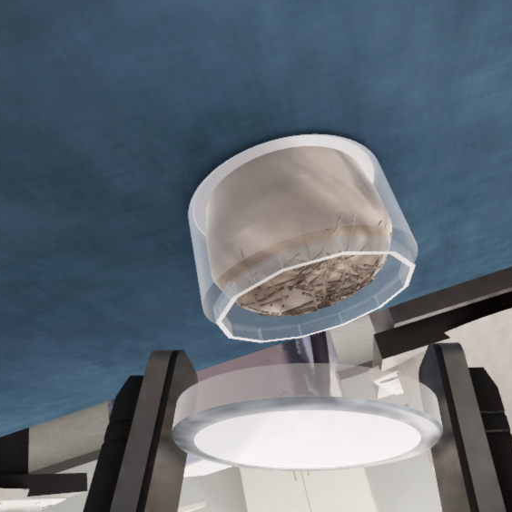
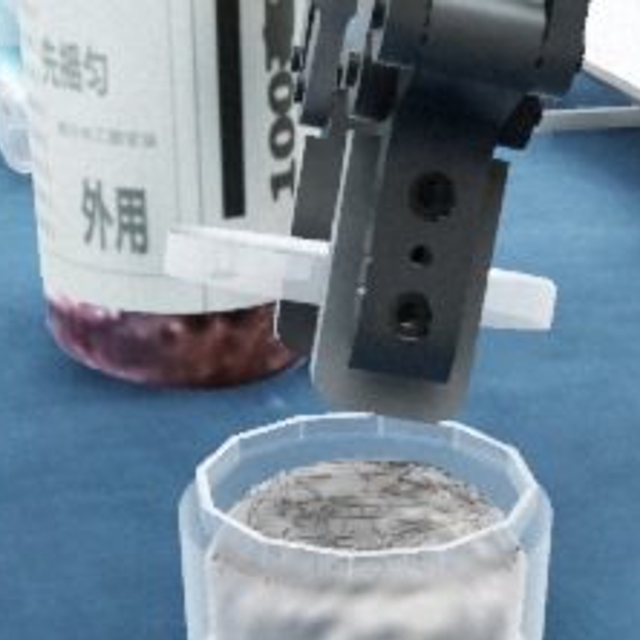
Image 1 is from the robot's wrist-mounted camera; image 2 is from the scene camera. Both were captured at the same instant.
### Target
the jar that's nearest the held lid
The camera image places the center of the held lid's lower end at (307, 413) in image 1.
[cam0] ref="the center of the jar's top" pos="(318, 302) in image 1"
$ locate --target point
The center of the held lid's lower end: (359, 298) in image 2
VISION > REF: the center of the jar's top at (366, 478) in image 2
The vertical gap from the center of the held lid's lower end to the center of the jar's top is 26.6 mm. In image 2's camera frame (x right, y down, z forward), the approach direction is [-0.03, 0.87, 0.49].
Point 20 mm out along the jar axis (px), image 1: (340, 374)
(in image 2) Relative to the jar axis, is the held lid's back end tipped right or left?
Right
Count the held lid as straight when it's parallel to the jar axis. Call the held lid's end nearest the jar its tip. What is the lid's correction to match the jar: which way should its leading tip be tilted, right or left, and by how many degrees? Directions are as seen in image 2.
Right, 7.4 degrees
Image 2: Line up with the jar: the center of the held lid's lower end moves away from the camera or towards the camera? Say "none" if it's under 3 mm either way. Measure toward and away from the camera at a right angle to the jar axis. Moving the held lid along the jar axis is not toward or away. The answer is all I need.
Towards
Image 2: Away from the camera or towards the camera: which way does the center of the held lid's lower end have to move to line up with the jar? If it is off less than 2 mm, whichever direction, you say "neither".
Towards
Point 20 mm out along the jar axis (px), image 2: (367, 361)
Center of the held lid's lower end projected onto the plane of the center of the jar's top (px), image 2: (358, 451)
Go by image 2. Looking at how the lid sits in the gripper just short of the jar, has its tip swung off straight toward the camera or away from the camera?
Its tip has swung 16.0° toward the camera.
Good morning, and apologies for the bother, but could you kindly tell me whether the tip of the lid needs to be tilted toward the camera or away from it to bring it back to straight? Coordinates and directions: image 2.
Away
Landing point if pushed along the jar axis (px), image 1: (281, 313)
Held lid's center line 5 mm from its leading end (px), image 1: (307, 435)
